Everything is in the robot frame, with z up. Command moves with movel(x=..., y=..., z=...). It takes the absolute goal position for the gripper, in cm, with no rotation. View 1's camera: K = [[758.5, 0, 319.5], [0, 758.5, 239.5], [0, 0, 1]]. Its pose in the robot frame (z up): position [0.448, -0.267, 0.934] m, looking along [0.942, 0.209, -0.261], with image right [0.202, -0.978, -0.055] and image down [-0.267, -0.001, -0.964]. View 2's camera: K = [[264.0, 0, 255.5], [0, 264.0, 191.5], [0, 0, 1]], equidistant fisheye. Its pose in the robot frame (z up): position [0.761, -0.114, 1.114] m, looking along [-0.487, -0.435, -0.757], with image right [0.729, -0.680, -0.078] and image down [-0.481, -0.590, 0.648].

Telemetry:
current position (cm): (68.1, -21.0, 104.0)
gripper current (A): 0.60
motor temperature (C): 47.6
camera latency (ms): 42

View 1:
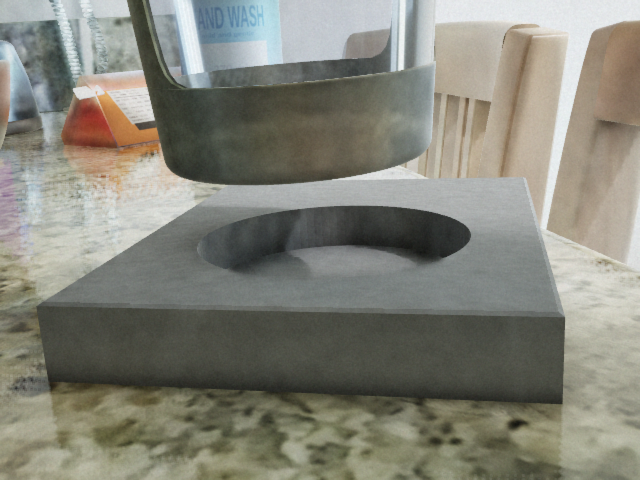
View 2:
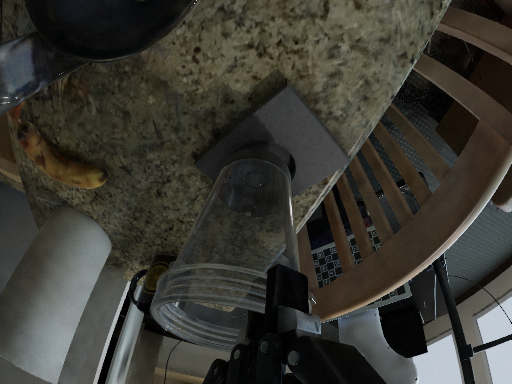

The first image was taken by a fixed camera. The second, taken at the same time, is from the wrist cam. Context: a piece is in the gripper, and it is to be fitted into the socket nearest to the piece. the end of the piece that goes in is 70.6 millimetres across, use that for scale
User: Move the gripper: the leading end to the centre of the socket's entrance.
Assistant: movel(x=68.1, y=-21.8, z=101.9)
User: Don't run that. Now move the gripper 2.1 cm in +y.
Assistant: movel(x=68.1, y=-18.9, z=104.0)
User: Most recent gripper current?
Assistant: 0.60 A
